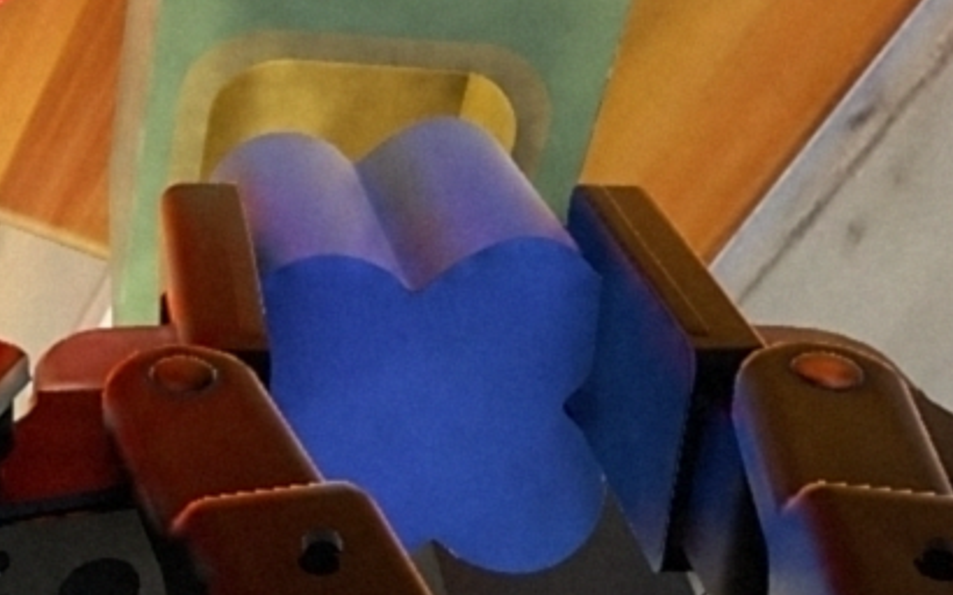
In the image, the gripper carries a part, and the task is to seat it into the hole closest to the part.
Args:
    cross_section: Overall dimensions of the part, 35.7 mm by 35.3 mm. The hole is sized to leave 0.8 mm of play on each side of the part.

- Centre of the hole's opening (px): [347, 198]
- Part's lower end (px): [361, 268]
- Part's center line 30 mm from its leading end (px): [406, 377]
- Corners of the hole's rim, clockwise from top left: [217, 52], [531, 76], [464, 328], [179, 308]
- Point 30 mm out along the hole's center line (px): [383, 352]
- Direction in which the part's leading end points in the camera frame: [-0.02, -0.34, 0.94]
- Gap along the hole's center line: 12 mm
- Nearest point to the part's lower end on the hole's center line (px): [360, 253]
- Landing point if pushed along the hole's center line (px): [349, 213]
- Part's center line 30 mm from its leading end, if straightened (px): [400, 440]
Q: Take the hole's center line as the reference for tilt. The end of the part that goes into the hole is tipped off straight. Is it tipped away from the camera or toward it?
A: away
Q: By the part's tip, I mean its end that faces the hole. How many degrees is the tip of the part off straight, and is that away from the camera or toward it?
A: 14°, away from the camera
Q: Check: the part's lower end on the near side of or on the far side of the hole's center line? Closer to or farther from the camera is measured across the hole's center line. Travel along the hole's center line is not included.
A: Far side
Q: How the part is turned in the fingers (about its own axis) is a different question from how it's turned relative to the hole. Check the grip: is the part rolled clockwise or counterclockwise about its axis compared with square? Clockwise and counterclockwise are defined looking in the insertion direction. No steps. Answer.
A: Counterclockwise
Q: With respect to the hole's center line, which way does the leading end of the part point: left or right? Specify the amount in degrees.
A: Left, 4°
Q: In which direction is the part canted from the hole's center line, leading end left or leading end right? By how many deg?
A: Left, 4°
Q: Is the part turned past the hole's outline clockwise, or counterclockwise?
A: counterclockwise
